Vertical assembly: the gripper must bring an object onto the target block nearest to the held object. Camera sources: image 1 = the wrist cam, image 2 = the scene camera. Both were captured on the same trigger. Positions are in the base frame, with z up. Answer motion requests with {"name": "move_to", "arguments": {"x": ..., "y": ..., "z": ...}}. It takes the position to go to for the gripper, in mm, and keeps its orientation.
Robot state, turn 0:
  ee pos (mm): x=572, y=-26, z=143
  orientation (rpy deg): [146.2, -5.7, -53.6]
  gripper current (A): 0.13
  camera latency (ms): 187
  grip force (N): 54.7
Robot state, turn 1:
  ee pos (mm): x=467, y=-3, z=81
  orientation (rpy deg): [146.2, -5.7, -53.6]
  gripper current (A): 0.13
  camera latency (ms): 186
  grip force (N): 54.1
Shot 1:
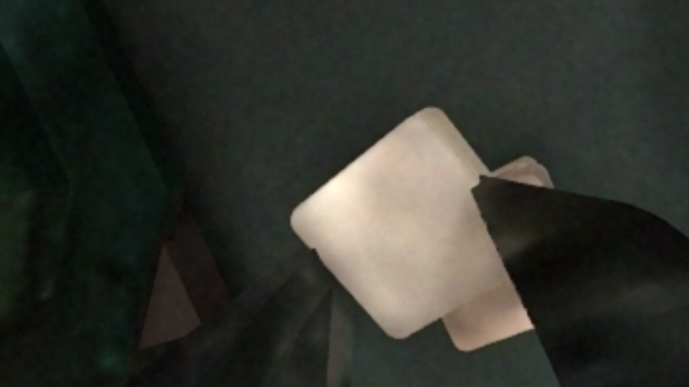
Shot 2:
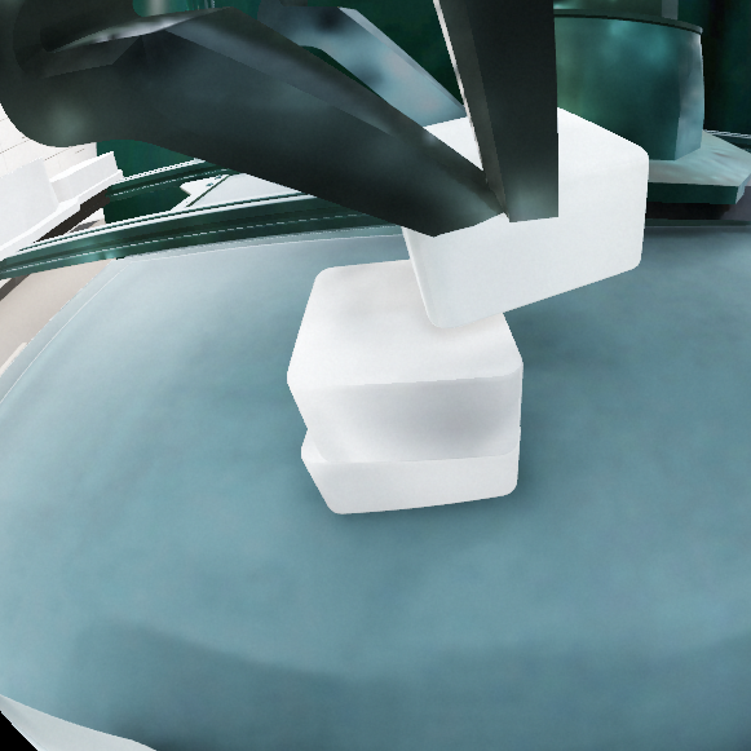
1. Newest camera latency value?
186 ms
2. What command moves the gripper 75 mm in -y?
{"name": "move_to", "arguments": {"x": 467, "y": -78, "z": 81}}
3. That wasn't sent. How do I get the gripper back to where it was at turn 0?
{"name": "move_to", "arguments": {"x": 572, "y": -26, "z": 143}}
